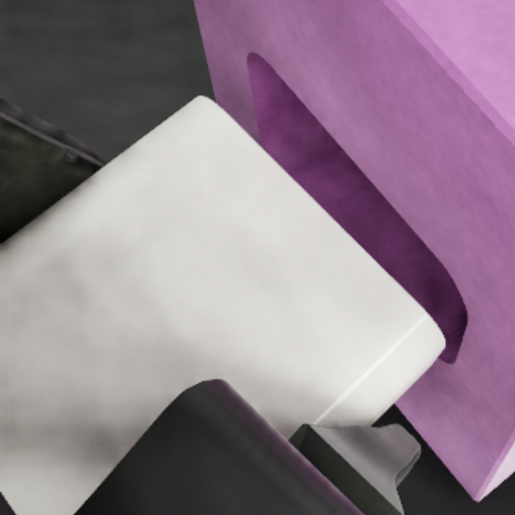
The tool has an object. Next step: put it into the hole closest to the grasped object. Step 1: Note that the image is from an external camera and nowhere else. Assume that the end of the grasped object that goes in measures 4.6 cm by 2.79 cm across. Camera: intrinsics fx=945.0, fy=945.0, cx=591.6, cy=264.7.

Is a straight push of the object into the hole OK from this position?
Not yet. Tilt the object's tail end 8° up in the image and 2° closer to the camera, pivoting on its leading end. Twist it 9° counterclockwise, as seen from its tail end. Move the object 1 mm closer to the camera. Then slide it straight in.
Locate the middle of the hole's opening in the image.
(353, 215)
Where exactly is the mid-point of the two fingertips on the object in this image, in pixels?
(211, 354)
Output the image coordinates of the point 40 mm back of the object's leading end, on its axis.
(74, 451)
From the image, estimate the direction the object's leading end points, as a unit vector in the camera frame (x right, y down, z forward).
[0.65, -0.66, 0.38]
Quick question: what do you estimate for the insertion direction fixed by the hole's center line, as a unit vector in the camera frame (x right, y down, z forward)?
[0.72, -0.54, 0.44]
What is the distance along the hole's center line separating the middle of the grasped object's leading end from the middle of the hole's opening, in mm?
5 mm
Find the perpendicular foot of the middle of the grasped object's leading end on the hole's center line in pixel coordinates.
(321, 235)
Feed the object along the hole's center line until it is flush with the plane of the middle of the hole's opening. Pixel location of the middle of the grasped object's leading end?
(354, 219)
